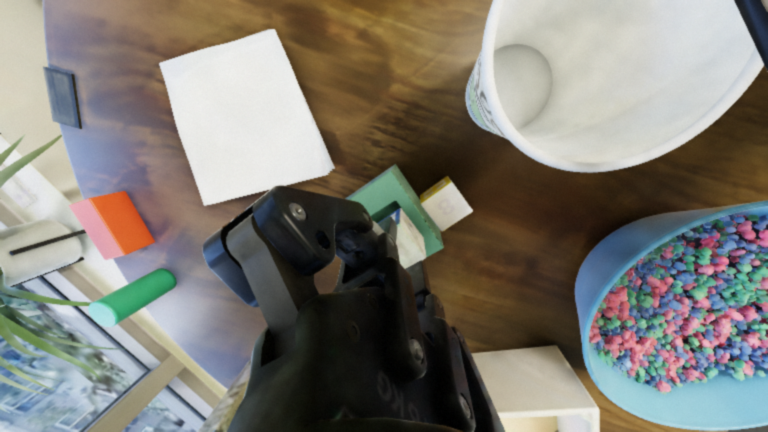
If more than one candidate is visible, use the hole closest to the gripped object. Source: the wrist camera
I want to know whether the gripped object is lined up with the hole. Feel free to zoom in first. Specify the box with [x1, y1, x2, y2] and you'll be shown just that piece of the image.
[330, 160, 470, 300]
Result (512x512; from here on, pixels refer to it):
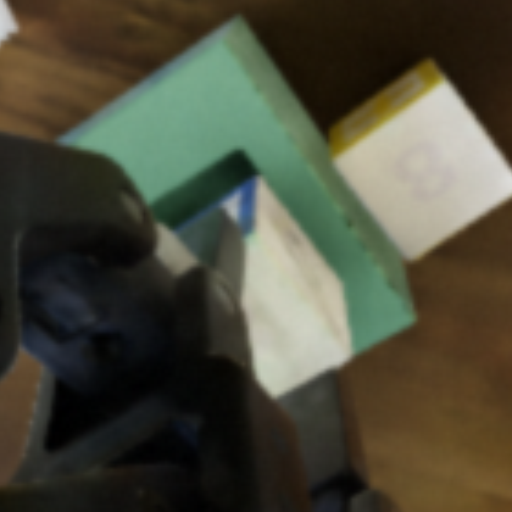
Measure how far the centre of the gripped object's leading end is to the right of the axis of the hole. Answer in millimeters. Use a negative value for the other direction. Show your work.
Leading end at [242, 266], hole at [219, 256]
Gap along the axis ≈ 3.2 mm
Pushed straight in, it lands at [243, 261]
Its miss has a component of 25.3 px to the right
Scale that way ≈ 4.74 px/mm
Offset = 25.3 / 4.74 = 5.3 mm
=> +5.3
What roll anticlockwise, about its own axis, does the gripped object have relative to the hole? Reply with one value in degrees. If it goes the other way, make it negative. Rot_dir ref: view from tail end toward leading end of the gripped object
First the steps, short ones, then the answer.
Across its leading end, its midline runs from [186, 303] to [301, 228]
Matched to the hole, that would run from [184, 301] to [303, 230]
So it's rolled about 2° anticlockwise
=> +2
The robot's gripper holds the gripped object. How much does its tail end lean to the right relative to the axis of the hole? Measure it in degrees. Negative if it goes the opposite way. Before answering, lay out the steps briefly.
Leading end at [242, 266]
10 mm back along its center line: [240, 287]
If it were straight, that would be at [238, 286]
The difference has a component of 2.0 px to the right
At about 5.07 px/mm, that's 2.0 / 5.07 = 0.4 mm
Its tail end leans asin(0.4 / 10) = 2° that way, so its leading end points to the left
=> +2
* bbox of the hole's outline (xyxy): [104, 144, 334, 358]
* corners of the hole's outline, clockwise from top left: [104, 232], [240, 144], [334, 280], [199, 358]
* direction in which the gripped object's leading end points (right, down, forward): [0.09, -0.34, 0.94]
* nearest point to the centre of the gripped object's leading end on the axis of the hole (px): [217, 261]
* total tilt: 3°
